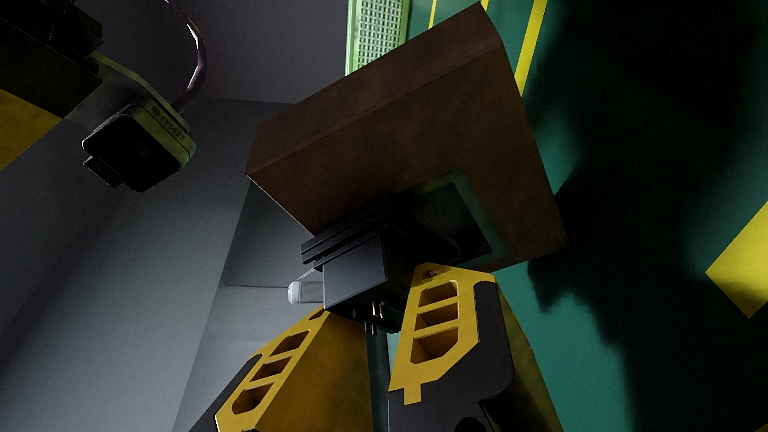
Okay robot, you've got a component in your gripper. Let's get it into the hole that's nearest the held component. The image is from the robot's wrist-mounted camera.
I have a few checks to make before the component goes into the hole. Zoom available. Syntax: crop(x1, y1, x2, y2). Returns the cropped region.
crop(150, 42, 540, 432)
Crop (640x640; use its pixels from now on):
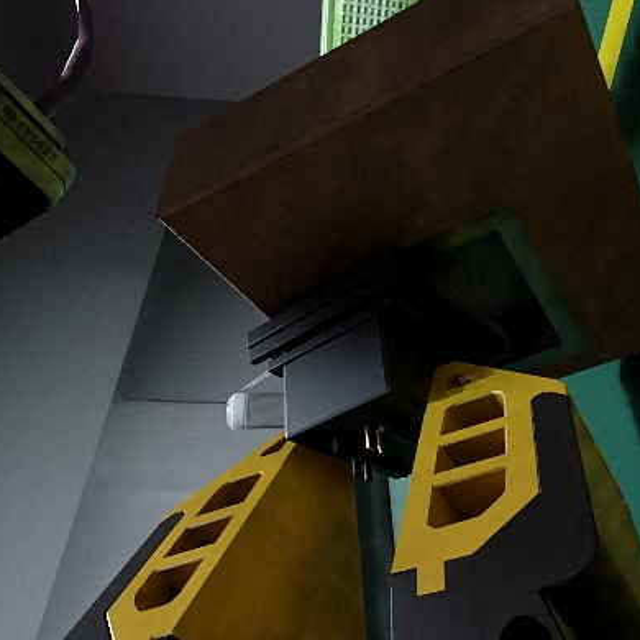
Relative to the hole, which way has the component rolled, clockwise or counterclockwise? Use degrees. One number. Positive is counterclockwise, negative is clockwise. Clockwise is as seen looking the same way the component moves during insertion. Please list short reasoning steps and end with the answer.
Across its leading end, its midline runs from [313, 365] to [456, 291]
Matched to the hole, that would run from [304, 360] to [463, 298]
So it's rolled about 10° counterclockwise
Answer: 10
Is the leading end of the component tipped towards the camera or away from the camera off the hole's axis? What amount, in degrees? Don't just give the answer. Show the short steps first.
If it were straight, the component would be seen about 51° from end-on
It's seen about 58° from end-on
Its tail end leans 58 - 51 = 7° away from the camera, so its leading end points towards the camera
Answer: Towards, 7°
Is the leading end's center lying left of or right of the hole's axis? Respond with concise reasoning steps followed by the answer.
Leading end at [380, 330], hole at [446, 325]
Gap along the axis ≈ 3.9 mm
Pushed straight in, it lands at [379, 318]
Its miss has a component of 65.3 px left
Scale that way ≈ 4.12 px/mm
Offset = 65.3 / 4.12 = 15.8 mm
Answer: Left
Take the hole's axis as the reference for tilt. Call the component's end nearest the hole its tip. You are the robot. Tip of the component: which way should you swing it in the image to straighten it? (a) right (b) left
a
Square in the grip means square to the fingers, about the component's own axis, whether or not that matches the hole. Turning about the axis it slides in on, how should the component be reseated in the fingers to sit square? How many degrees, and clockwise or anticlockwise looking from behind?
10 degrees clockwise
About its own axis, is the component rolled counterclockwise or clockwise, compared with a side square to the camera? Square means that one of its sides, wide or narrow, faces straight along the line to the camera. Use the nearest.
Counterclockwise
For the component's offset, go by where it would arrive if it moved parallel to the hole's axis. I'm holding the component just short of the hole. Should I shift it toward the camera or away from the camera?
I should shift it away from the camera.
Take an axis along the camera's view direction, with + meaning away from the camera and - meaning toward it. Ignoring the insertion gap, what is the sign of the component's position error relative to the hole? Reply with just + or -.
-
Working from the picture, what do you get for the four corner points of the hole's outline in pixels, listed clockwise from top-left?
[315, 305], [496, 228], [563, 344], [408, 398]
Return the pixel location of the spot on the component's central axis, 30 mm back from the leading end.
[395, 451]
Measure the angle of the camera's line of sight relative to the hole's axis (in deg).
51°
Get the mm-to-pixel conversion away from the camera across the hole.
2.6
